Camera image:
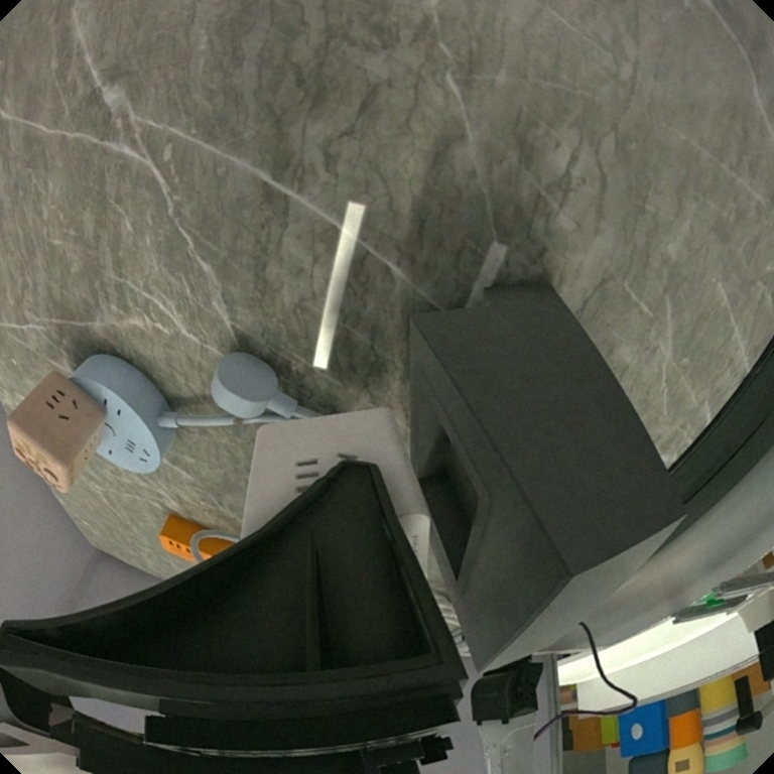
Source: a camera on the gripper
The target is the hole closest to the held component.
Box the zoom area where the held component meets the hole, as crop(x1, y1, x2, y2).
crop(230, 330, 580, 680)
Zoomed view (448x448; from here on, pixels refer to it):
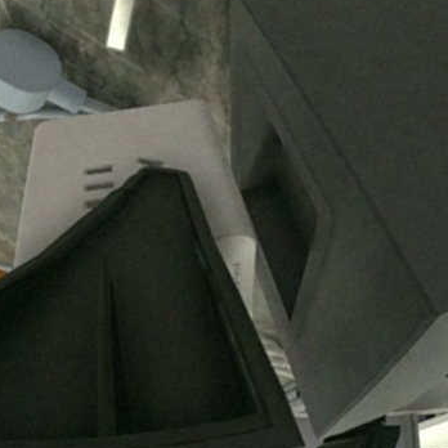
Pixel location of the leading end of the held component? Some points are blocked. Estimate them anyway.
[231, 221]
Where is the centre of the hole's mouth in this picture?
[268, 200]
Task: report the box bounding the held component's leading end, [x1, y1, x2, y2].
[209, 100, 257, 337]
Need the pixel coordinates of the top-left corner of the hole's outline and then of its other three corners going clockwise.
[242, 66], [319, 215], [289, 322], [240, 191]
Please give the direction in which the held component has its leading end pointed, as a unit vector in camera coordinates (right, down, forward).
[0.98, -0.14, 0.12]
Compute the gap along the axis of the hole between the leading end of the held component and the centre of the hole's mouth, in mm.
11.8 mm
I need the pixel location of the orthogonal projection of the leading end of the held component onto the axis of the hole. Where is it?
[232, 208]
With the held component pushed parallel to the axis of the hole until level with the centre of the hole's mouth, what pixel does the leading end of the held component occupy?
[266, 213]
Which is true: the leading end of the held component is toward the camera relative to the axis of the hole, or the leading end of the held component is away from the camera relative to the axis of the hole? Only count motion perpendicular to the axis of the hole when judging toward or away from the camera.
away
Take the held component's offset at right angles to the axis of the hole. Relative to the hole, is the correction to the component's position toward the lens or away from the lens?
Toward the lens
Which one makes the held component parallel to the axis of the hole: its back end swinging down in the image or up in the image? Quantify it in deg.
down, 2 degrees
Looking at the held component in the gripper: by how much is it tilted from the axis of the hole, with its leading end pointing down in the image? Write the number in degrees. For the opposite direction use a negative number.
2
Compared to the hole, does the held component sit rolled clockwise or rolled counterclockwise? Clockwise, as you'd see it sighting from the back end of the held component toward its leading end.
counterclockwise
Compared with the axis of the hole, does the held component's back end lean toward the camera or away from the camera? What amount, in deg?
away, 1 degree
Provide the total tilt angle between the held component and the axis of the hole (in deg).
2 degrees
